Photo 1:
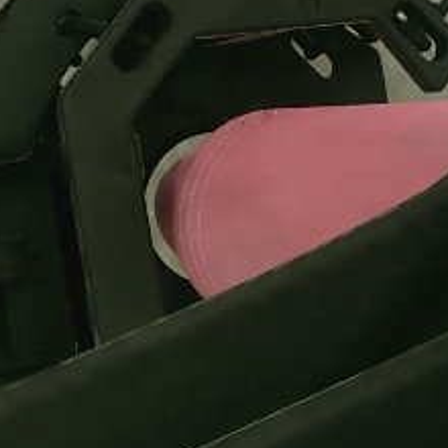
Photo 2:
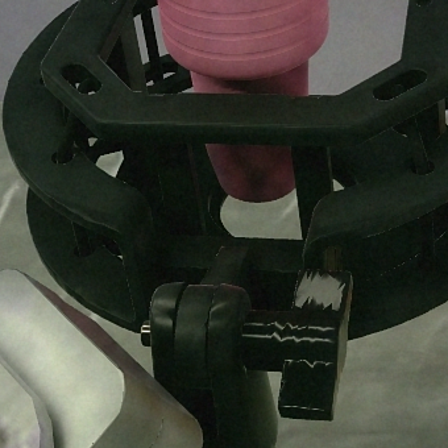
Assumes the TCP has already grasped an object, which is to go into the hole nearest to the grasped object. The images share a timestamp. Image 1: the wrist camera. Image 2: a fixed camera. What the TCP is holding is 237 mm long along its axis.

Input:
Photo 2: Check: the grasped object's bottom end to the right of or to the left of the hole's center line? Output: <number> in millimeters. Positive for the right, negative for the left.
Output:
-4
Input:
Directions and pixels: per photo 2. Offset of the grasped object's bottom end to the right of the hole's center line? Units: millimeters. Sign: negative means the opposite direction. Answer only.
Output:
-4
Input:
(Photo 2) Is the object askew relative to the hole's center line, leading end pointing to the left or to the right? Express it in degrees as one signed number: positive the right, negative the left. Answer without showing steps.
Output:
-1
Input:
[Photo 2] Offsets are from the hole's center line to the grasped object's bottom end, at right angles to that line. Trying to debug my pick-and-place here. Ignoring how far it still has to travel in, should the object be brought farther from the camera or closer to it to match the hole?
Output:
Farther
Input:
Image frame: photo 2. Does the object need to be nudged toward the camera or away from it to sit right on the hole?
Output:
Away from it
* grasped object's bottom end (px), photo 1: (197, 204)
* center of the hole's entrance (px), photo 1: (222, 208)
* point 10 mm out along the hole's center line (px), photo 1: (240, 210)
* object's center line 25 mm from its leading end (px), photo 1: (248, 213)
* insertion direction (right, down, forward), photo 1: [-0.31, 0.02, 0.95]
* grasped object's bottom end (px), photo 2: (260, 181)
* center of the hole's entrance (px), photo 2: (281, 193)
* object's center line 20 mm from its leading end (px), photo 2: (252, 100)
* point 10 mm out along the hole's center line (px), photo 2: (277, 155)
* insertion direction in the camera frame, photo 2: [0.11, 0.73, 0.67]
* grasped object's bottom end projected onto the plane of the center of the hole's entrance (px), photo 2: (264, 213)
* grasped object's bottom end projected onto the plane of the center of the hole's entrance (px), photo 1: (183, 202)
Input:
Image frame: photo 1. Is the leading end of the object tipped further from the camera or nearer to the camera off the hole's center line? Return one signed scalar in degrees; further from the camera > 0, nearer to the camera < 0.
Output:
-1
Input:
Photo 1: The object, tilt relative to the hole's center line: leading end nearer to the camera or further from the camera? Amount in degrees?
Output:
1° nearer
